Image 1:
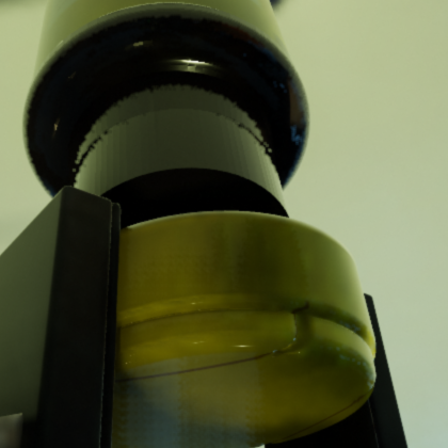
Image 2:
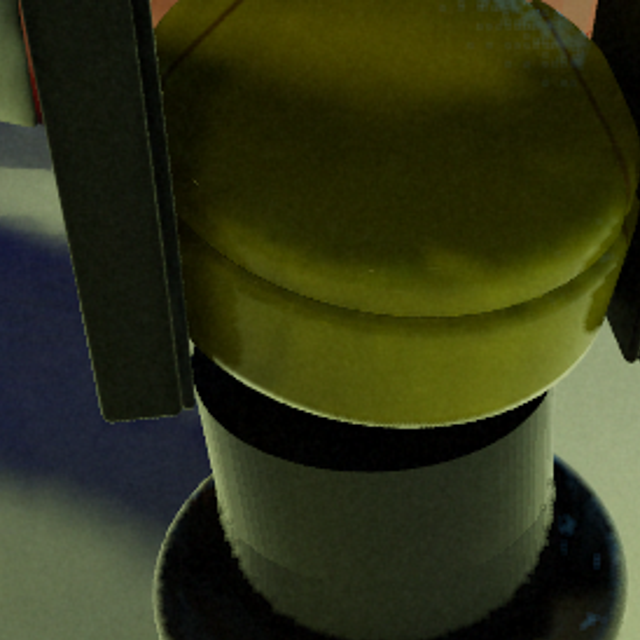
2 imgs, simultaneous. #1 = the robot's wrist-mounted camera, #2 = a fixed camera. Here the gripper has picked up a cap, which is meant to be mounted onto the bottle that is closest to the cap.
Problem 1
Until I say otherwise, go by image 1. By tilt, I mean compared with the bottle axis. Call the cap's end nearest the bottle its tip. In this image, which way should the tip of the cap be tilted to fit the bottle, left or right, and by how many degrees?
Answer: Left, 3 degrees
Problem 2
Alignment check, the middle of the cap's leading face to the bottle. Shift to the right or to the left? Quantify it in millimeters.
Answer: Left, 3.5 mm
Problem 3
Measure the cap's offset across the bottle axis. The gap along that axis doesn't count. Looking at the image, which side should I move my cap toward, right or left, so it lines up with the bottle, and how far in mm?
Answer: Left, 3.5 mm
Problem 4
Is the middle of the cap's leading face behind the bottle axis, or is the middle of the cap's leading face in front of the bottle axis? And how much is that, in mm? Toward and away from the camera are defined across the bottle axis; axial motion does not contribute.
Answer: In front, 0.8 mm
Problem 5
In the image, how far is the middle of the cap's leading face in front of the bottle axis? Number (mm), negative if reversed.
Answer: 0.8
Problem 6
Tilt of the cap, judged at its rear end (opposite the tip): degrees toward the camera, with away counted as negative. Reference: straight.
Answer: -13°
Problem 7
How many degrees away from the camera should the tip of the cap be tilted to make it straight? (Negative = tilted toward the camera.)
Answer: 13°
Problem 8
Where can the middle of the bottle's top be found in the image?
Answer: [183, 255]
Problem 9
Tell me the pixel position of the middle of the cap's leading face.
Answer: [212, 292]
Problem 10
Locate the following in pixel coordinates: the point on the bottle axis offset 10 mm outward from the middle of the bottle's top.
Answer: [187, 309]
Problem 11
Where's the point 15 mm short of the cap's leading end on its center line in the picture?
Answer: [217, 402]
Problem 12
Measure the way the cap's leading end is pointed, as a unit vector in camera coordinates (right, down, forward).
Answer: [-0.11, -0.78, 0.61]
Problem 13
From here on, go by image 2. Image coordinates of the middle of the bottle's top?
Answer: [376, 351]
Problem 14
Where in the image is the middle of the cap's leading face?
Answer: [387, 250]
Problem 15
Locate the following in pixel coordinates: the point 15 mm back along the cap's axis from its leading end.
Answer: [398, 104]
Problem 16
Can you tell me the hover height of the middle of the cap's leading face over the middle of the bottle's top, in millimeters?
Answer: 8.3 mm
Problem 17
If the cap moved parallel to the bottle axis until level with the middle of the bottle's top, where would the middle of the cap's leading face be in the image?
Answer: [393, 329]
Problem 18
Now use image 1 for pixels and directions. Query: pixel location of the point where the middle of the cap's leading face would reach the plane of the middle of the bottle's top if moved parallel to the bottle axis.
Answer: [207, 248]
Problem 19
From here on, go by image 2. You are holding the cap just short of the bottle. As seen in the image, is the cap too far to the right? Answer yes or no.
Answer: Yes
